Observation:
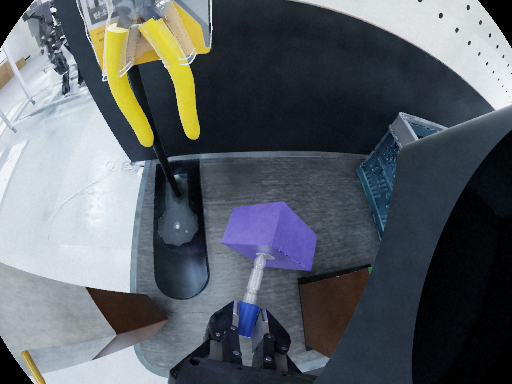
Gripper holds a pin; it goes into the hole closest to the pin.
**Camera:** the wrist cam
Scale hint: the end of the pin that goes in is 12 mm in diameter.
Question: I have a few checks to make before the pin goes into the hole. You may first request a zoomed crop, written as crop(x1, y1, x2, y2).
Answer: crop(220, 220, 320, 320)
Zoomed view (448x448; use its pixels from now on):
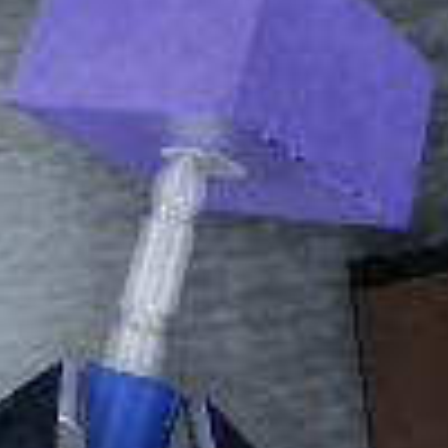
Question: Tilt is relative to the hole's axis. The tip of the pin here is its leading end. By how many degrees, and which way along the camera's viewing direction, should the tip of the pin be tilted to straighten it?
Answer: 7° toward the camera
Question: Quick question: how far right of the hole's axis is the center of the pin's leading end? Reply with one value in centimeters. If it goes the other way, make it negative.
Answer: -0.4
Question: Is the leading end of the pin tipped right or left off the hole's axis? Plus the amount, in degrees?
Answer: left, 1 degree
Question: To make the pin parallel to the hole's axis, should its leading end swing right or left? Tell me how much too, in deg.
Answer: right, 1 degree
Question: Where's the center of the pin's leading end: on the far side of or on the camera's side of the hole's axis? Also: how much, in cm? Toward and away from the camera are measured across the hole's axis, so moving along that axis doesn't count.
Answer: Can't tell exactly from this view: somewhere between 0.9 cm to the camera's side and 1.2 cm to the far side. I'd look again from closer, or from another side.
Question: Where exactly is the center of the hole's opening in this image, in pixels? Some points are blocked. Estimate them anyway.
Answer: x=202, y=162
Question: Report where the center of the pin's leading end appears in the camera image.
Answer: x=187, y=156
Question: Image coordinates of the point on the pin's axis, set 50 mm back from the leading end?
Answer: x=133, y=360
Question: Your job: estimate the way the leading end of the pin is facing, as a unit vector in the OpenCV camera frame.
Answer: [0.24, -0.76, 0.60]
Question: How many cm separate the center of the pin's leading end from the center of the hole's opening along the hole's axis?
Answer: 0.1 cm
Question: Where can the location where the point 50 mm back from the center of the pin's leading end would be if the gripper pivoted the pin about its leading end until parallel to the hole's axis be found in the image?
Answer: x=127, y=360
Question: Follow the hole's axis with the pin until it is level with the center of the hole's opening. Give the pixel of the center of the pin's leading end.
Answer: x=188, y=153
